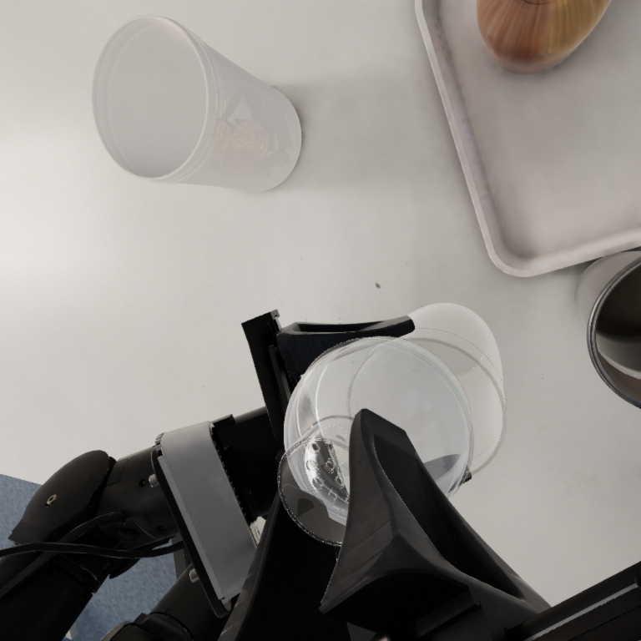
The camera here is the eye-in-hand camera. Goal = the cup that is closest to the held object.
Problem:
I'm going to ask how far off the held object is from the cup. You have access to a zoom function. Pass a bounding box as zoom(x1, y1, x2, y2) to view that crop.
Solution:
zoom(230, 220, 540, 530)
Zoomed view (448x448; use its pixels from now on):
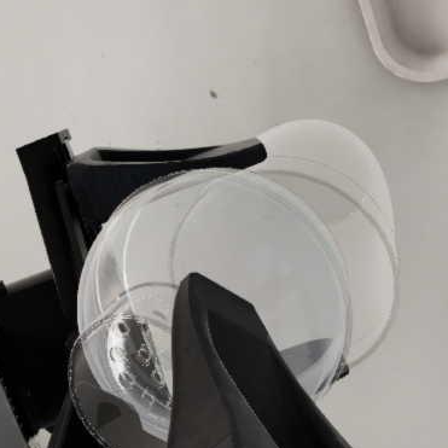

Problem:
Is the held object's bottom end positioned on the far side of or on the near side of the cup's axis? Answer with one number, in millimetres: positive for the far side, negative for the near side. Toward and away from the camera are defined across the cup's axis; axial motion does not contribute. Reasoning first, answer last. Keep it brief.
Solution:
Leading end at (226, 281), cup at (276, 278)
Gap along the axis ≈ 23.1 mm
Pushed straight in, it lands at (239, 255)
Its miss has a component of 5.4 px to the near side
Scale that way ≈ 2.36 px/mm
Offset = 5.4 / 2.36 = 2.3 mm
Answer: -2.3

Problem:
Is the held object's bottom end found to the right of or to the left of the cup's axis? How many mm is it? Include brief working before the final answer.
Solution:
Leading end at (226, 281), cup at (276, 278)
Gap along the axis ≈ 23.1 mm
Pushed straight in, it lands at (239, 255)
Its miss has a component of 42.4 px left
Scale that way ≈ 2.71 px/mm
Offset = 42.4 / 2.71 = 15.6 mm
Answer: Left, 15.6 mm

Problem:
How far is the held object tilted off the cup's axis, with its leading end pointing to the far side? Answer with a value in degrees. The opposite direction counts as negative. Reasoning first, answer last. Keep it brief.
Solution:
Leading end at (226, 281)
50 mm back along its center line: (177, 344)
If it were straight, that would be at (186, 357)
The difference has a component of 7.2 px to the near side
At about 3.07 px/mm, that's 7.2 / 3.07 = 2.3 mm
Its back end leans asin(2.3 / 50) = 3° that way, so its leading end points to the far side
Answer: +3

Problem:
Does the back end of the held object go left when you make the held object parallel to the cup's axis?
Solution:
No

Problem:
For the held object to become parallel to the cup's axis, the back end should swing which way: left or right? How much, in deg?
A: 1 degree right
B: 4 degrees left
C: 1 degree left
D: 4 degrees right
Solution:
D
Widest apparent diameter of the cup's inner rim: 227 px
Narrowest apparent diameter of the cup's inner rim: 196 px
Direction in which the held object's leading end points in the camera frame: [0.42, -0.15, 0.90]
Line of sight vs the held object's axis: 26 degrees
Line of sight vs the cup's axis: 26 degrees
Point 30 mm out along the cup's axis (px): (263, 316)
